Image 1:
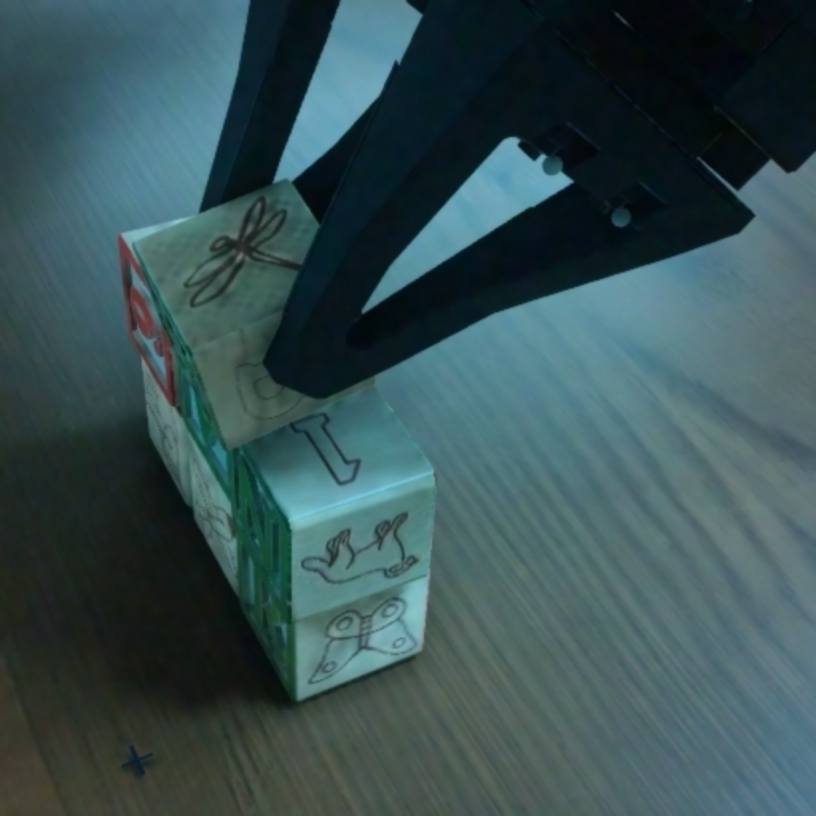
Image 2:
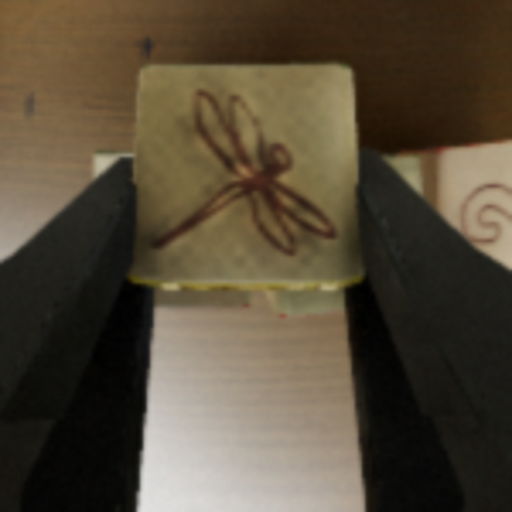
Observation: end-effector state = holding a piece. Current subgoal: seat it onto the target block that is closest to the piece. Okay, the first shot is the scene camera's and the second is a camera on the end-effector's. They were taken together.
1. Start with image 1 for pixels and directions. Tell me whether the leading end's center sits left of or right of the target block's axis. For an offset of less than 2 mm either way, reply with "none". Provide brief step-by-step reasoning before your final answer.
Leading end at (271, 367), target block at (330, 445)
Gap along the axis ≈ 9.8 mm
Pushed straight on, it lands at (272, 406)
Its miss has a component of 58.2 px left
Scale that way ≈ 5.32 px/mm
Offset = 58.2 / 5.32 = 10.9 mm
=> left
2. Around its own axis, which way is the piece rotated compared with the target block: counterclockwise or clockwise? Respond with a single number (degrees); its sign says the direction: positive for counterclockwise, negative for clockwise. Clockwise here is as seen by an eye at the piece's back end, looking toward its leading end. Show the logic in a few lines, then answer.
Across its leading end, its midline runs from (197, 400) to (344, 335)
Matched to the target block, that would run from (198, 401) to (343, 334)
So it's rolled about 1° clockwise
=> -1
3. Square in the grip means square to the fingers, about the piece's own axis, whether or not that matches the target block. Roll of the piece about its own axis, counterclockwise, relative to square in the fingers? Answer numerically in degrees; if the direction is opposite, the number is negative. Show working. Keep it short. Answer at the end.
Across its leading end, its midline runs from (197, 400) to (344, 335)
Square in the fingers, that would run from (198, 401) to (343, 334)
So it's rolled about 1° clockwise
=> -1
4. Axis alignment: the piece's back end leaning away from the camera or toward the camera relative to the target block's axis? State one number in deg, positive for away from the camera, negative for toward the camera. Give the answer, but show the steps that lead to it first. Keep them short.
If it were straight, the piece would be seen about 49° from end-on
It's seen about 40° from end-on
Its back end leans 49 - 40 = 9° toward the camera, so its leading end points away from the camera
=> -9
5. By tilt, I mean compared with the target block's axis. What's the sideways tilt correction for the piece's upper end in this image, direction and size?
Right, 10°
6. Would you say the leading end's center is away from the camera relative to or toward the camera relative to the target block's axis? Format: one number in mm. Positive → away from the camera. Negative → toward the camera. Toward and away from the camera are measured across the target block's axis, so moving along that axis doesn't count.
10.7
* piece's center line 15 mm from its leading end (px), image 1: (256, 314)
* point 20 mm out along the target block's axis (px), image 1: (332, 363)
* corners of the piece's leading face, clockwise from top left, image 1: (170, 347), (313, 285), (377, 388), (226, 457)
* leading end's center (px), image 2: (250, 205)
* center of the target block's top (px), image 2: (171, 231)
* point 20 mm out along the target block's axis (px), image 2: (164, 245)
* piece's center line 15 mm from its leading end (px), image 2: (248, 190)
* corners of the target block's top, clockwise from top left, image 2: (94, 149), (248, 152), (250, 309), (94, 305)
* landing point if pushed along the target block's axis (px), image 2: (247, 202)
